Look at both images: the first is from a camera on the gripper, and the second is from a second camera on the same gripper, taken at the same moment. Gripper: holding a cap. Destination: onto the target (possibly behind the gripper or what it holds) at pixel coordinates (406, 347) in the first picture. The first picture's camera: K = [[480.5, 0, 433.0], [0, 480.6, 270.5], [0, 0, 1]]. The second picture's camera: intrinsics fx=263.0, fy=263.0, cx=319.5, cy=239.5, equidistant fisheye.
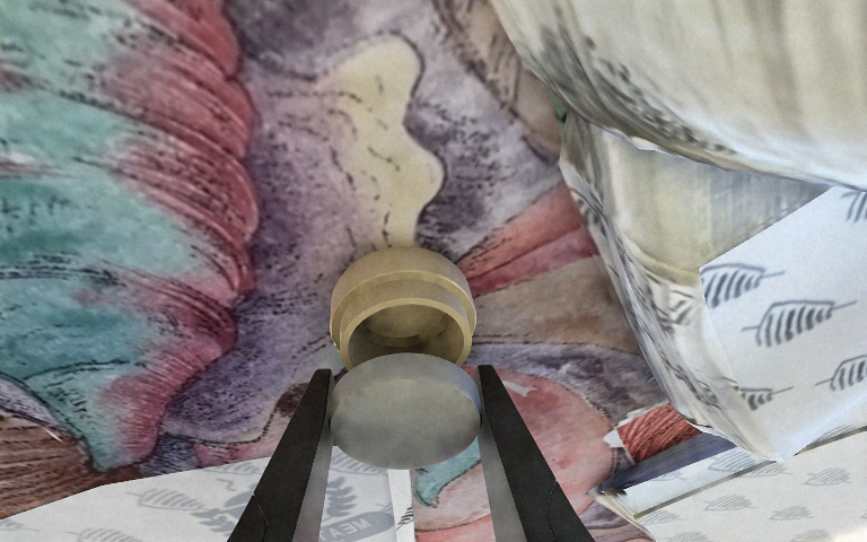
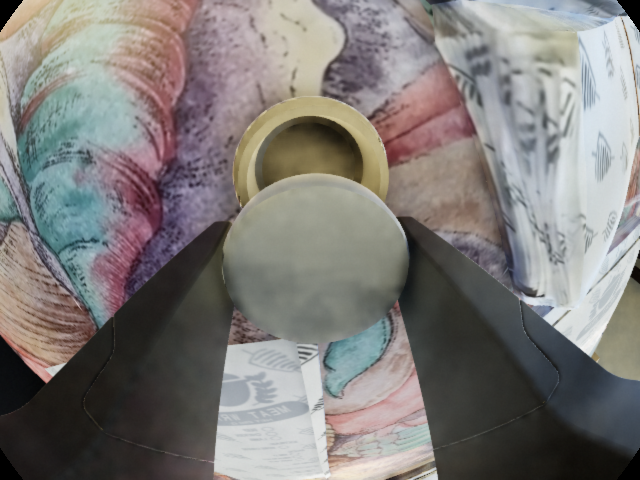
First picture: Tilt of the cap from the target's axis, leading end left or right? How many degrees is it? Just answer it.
3 degrees right
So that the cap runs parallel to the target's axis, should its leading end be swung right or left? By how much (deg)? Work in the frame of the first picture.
3 degrees left
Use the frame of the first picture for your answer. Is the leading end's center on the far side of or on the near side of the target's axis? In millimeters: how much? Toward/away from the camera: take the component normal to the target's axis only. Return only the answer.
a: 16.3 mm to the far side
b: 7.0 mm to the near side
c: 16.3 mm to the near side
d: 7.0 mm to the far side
a
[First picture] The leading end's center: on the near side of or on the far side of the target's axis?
far side
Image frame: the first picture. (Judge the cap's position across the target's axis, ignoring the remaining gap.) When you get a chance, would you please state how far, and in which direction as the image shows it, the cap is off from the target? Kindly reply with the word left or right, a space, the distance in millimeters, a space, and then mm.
left 1.7 mm
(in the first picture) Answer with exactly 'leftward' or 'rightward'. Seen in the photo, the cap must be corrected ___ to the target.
rightward
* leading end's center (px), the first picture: (405, 402)
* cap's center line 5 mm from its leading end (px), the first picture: (406, 418)
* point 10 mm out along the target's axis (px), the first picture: (410, 378)
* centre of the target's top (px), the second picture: (315, 183)
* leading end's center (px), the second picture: (315, 259)
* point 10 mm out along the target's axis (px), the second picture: (320, 197)
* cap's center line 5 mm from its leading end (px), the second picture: (316, 271)
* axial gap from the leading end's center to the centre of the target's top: 4.4 mm
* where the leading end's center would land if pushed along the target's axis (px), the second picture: (313, 250)
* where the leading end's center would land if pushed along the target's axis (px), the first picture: (404, 389)
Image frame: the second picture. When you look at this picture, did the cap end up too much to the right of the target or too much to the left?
left
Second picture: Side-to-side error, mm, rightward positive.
-4.2 mm
